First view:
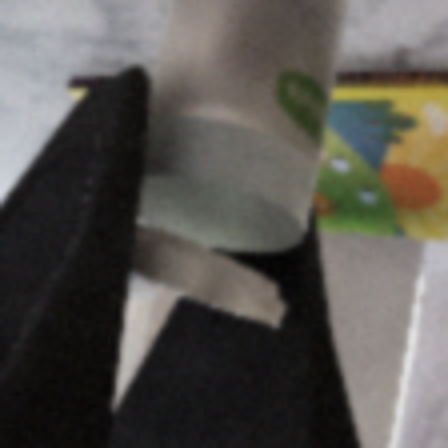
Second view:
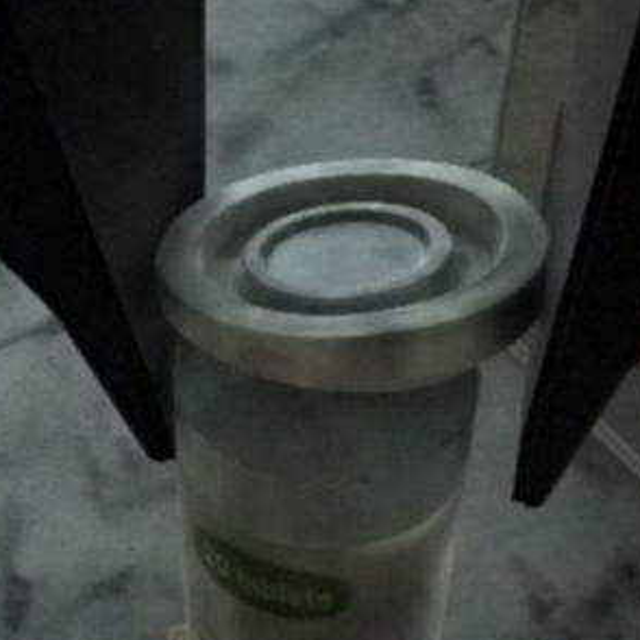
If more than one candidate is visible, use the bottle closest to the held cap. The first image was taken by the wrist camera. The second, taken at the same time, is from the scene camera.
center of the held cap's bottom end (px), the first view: (179, 247)
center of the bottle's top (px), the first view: (210, 217)
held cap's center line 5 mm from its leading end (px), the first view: (167, 279)
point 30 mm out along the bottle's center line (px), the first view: (160, 415)
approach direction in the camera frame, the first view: [0.24, -0.84, 0.48]
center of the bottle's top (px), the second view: (325, 366)
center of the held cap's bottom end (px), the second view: (348, 303)
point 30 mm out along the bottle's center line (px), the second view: (340, 102)
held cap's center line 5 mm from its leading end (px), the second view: (350, 255)
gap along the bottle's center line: 5.0 mm
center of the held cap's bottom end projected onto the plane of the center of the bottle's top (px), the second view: (346, 341)
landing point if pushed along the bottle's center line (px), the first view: (187, 215)

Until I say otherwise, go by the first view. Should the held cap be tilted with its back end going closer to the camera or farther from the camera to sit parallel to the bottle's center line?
closer

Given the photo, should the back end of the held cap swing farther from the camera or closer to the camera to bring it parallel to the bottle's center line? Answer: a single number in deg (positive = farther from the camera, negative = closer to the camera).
-11

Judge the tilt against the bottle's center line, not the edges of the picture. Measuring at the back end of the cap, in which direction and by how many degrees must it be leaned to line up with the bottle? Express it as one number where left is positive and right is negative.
-6°

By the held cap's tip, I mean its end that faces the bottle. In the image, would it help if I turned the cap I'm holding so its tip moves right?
No

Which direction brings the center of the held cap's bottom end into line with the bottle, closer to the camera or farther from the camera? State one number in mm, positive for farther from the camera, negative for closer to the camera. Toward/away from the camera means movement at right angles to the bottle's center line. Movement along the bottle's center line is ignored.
-1.7

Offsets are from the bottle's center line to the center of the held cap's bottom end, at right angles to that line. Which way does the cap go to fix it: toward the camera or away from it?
Toward the camera, 1.7 mm.
